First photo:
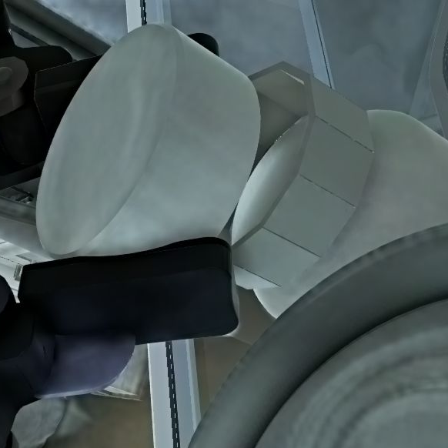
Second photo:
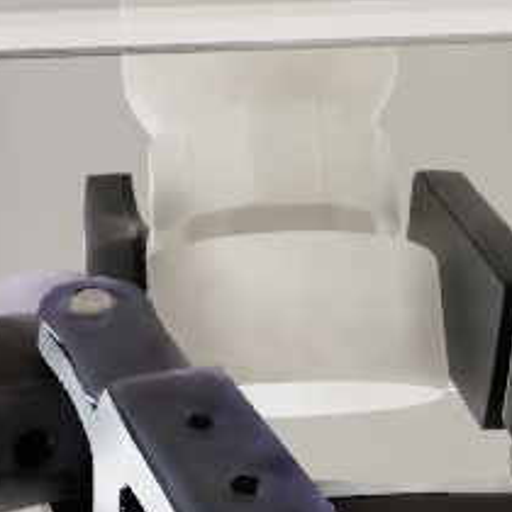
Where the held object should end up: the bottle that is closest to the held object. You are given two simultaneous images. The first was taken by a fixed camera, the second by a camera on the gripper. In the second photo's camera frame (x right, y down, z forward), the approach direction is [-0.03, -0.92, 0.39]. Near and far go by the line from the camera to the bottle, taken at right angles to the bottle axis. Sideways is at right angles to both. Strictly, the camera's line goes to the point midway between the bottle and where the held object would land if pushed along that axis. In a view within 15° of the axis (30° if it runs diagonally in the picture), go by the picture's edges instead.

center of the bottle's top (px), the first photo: [234, 165]
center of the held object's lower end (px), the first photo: [174, 186]
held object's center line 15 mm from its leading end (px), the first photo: [113, 152]
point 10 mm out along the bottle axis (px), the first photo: [194, 143]
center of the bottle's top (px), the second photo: [273, 241]
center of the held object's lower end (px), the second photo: [278, 269]
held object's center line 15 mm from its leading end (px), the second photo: [285, 375]
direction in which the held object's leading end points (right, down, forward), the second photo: [-0.02, -0.93, 0.36]
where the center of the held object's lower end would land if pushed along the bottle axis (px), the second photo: [274, 223]
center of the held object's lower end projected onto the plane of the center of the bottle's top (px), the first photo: [201, 200]
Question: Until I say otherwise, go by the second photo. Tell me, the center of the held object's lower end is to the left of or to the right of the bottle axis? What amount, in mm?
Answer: right, 0.4 mm
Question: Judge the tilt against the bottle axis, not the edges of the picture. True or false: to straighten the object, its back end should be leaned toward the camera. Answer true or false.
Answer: true
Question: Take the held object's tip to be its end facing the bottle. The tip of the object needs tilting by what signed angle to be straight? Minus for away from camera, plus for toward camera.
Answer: -1.9°
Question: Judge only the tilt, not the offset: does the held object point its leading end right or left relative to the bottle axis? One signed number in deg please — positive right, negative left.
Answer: 0.6
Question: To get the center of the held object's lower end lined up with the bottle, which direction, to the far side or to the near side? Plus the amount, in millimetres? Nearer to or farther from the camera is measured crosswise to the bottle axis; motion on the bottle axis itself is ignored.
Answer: far side, 9.3 mm
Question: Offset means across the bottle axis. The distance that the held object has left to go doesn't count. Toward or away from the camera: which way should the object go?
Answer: Away from the camera
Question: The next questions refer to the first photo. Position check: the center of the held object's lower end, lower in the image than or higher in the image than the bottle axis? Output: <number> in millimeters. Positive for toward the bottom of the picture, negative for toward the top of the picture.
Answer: 8.1
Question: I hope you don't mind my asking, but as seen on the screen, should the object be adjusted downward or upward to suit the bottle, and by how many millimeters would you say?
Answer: Upward, 8.1 mm
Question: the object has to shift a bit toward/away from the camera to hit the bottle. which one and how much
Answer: toward, 4.4 mm
